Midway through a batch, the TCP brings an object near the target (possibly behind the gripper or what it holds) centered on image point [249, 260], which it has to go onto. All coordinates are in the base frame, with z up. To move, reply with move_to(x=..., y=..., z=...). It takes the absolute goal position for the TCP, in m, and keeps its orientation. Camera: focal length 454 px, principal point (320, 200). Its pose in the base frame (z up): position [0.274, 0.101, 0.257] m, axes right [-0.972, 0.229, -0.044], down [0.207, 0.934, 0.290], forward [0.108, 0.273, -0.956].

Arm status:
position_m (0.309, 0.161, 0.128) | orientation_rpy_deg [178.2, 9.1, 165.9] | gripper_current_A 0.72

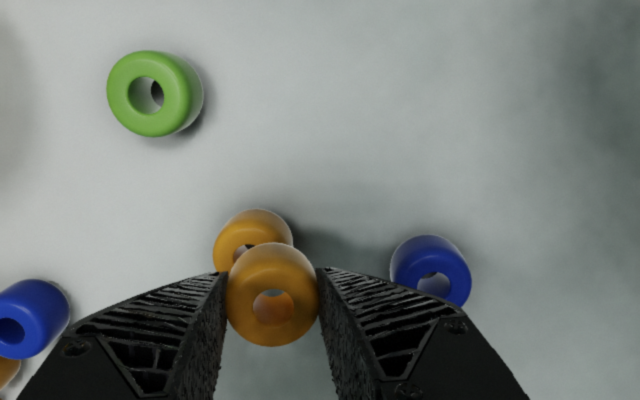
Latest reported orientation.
[178.2, 9.1, 165.9]
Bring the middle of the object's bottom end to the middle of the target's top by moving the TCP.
move_to(x=0.318, y=0.157, z=0.116)
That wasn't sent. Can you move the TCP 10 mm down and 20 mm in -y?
move_to(x=0.309, y=0.141, z=0.118)
